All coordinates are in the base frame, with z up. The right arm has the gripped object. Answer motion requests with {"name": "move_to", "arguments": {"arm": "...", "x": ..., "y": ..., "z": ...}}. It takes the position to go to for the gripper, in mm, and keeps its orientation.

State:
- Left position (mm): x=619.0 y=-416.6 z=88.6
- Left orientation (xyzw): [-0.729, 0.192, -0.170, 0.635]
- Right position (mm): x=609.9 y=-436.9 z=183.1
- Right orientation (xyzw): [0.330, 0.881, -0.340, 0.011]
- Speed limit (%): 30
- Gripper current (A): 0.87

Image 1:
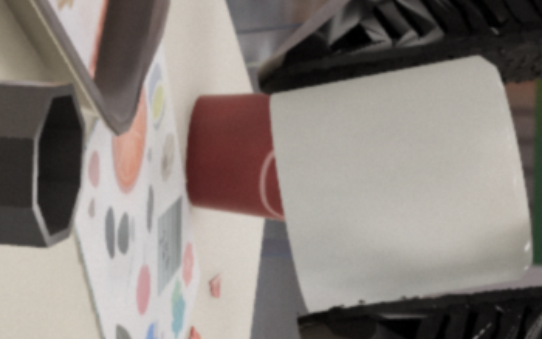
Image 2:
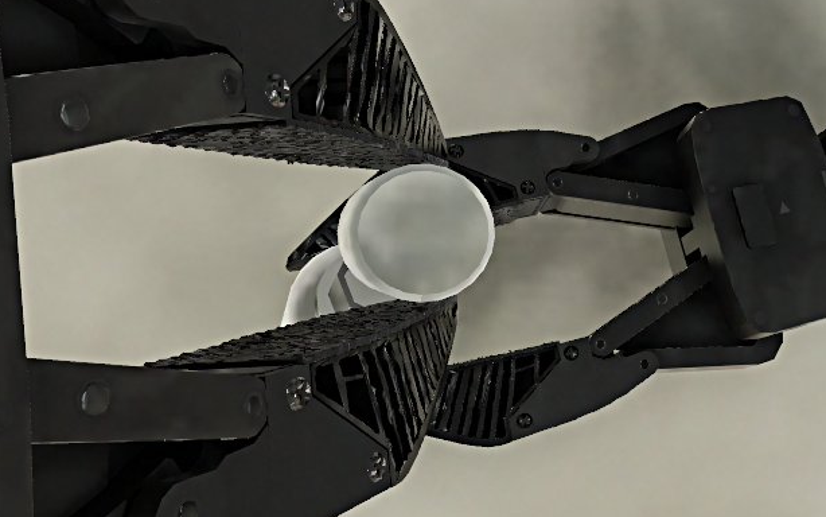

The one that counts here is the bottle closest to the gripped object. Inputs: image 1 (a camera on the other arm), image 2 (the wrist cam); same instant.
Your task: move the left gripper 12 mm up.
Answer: {"name": "move_to", "arguments": {"arm": "left", "x": 619.0, "y": -416.6, "z": 100.6}}
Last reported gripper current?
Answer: 0.87 A
